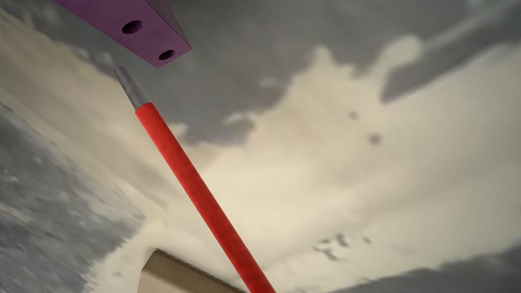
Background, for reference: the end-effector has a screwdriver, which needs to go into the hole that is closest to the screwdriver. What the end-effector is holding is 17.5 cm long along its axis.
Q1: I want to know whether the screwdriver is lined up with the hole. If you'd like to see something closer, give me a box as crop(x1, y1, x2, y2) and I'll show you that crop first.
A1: crop(10, 0, 210, 200)
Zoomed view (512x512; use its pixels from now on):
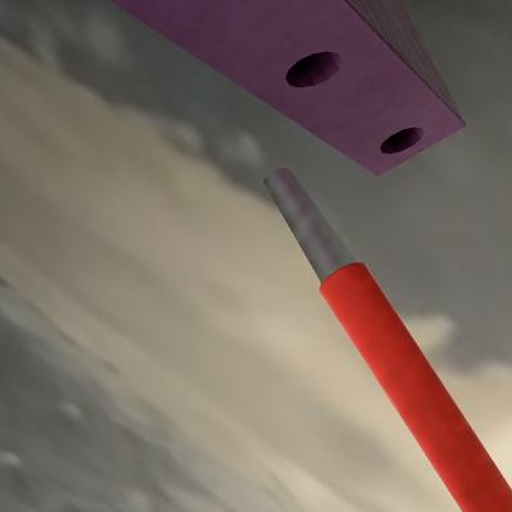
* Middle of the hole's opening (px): (314, 69)
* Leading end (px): (276, 176)
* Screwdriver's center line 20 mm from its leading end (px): (369, 319)
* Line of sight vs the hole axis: 62.2°
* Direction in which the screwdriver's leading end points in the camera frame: [-0.56, -0.83, 0.09]
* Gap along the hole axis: 12.1 mm
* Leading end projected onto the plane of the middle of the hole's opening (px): (231, 86)
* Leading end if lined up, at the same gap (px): (358, 155)
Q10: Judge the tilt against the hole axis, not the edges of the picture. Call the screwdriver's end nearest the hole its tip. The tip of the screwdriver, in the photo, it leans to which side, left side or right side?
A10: left
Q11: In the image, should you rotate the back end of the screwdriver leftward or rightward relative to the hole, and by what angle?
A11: Leftward, 5.8°
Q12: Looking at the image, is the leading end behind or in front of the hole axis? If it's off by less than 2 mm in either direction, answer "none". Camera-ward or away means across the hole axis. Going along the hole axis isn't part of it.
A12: In front
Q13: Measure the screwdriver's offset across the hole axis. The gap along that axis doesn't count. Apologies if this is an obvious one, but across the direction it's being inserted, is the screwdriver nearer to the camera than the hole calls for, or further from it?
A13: nearer
